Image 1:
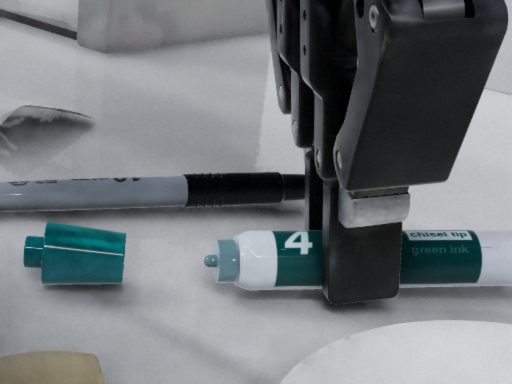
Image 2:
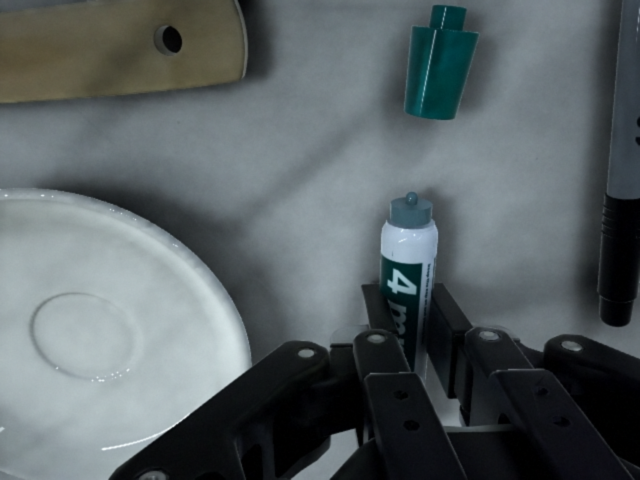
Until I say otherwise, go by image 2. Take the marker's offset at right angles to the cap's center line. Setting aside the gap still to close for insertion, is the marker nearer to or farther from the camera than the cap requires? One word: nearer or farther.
nearer

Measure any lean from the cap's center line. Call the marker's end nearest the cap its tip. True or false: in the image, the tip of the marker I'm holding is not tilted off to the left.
False

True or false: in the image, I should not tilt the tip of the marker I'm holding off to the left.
True

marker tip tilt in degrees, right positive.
-7

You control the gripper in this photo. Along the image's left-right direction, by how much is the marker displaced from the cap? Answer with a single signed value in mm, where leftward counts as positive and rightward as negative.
+1 mm

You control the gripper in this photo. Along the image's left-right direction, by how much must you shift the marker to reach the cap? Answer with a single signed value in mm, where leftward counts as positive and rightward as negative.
-1 mm
